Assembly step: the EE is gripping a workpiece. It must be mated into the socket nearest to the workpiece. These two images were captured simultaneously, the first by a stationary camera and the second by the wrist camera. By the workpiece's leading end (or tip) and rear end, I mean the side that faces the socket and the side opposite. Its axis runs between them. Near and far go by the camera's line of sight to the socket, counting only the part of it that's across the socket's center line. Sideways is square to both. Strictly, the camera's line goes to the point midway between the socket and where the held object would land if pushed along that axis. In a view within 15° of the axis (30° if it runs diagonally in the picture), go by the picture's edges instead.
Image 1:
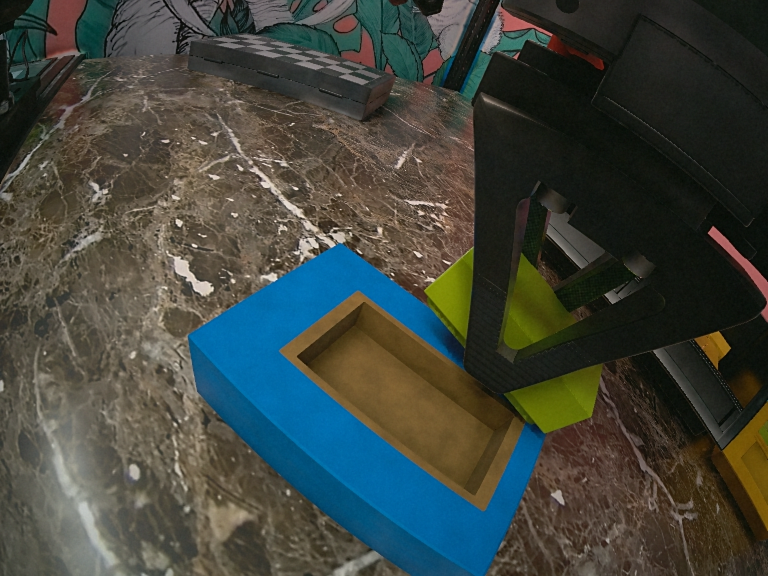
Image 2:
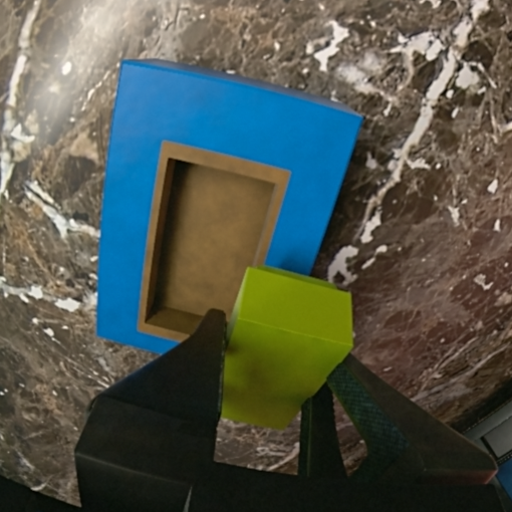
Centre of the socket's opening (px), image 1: (414, 390)
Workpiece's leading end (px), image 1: (494, 346)
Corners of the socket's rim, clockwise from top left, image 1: (295, 356), (364, 301), (515, 414), (474, 496)
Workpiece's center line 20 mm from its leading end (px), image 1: (537, 321)
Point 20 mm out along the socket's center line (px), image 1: (440, 355)
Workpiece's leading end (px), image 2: (272, 328)
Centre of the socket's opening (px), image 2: (202, 261)
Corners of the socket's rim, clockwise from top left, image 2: (167, 156), (278, 183), (232, 345), (144, 323)
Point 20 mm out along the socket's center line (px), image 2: (192, 293)
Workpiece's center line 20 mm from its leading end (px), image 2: (266, 377)
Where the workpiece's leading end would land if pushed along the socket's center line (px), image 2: (273, 310)
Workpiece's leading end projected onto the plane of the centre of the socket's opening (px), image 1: (480, 362)
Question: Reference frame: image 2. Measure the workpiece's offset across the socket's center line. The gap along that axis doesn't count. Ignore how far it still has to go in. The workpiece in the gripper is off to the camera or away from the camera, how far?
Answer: Away from the camera, 15.8 mm.
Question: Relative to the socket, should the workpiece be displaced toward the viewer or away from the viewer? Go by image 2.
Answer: Toward the viewer
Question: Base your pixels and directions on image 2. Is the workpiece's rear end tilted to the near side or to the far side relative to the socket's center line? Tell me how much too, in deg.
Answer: Far side, 16 degrees
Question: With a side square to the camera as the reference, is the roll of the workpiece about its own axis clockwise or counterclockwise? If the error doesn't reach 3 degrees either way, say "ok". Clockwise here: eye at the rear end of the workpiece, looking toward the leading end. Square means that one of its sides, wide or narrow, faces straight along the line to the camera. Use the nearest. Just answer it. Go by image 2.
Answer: Clockwise
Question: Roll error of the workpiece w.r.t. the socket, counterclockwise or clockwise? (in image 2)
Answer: Clockwise
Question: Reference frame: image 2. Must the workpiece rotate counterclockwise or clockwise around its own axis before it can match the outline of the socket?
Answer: Counterclockwise
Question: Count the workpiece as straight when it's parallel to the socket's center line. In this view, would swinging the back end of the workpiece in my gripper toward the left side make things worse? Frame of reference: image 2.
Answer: Yes
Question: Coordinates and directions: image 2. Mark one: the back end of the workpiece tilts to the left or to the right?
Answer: left
